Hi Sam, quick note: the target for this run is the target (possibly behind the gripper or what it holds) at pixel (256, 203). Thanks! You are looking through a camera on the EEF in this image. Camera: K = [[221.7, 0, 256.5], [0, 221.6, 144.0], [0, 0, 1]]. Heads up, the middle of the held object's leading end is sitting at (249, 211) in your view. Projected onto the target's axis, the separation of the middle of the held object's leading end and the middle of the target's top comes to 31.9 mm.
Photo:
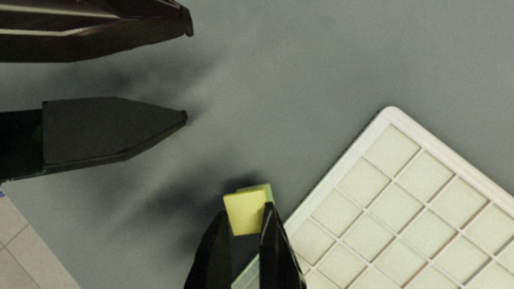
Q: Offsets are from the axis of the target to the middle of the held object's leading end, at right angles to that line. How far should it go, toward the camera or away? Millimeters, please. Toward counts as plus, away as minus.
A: -5.9 mm
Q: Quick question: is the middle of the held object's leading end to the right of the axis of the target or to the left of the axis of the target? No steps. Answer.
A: Left
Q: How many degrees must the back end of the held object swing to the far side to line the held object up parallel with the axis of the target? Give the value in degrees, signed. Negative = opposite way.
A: -6
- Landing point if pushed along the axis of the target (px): (254, 195)
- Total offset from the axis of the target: 6.7 mm
